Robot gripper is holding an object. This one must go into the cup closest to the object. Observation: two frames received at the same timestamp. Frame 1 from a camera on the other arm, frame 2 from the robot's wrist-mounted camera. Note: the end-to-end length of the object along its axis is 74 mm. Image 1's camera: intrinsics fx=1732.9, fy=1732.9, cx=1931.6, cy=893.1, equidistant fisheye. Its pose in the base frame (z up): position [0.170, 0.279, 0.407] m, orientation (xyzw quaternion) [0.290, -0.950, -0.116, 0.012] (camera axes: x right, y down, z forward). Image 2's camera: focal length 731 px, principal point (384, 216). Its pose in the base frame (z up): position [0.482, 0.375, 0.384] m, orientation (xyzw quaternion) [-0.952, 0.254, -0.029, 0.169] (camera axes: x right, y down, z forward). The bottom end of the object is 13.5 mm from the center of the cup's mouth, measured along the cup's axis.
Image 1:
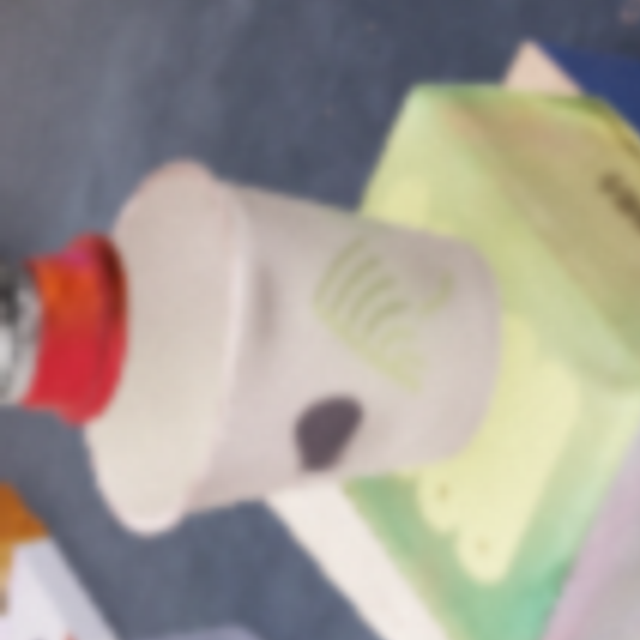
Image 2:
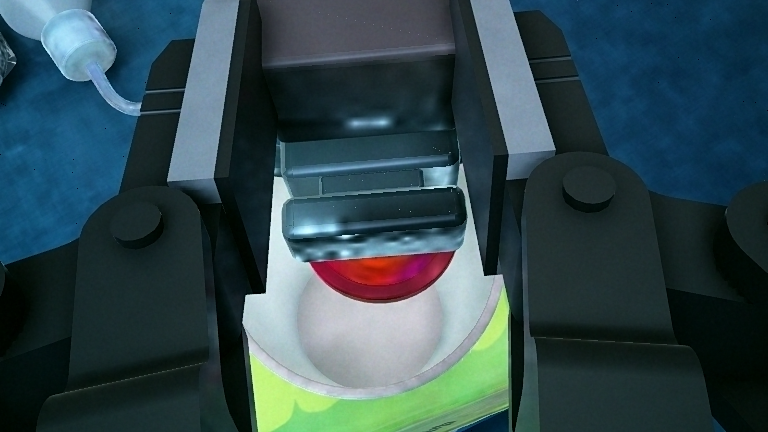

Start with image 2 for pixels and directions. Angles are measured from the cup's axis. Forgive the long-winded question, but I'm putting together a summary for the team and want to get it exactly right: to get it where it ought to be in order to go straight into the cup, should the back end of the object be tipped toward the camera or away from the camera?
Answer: Toward
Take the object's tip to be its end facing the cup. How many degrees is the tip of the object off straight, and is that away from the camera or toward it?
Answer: 3°, toward the camera
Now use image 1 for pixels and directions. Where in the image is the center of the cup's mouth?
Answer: (154, 346)
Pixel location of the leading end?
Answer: (97, 327)
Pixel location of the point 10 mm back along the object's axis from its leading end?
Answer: (58, 330)
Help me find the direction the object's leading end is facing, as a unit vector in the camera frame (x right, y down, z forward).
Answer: [0.09, -0.26, 0.96]
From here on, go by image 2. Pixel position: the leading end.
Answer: (380, 230)
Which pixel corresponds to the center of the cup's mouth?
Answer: (360, 250)
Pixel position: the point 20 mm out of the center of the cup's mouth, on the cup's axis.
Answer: (355, 224)
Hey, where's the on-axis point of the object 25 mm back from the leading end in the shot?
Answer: (375, 186)
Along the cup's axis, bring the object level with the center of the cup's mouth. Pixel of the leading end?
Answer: (382, 247)
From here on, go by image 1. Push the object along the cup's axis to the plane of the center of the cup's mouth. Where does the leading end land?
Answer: (148, 326)
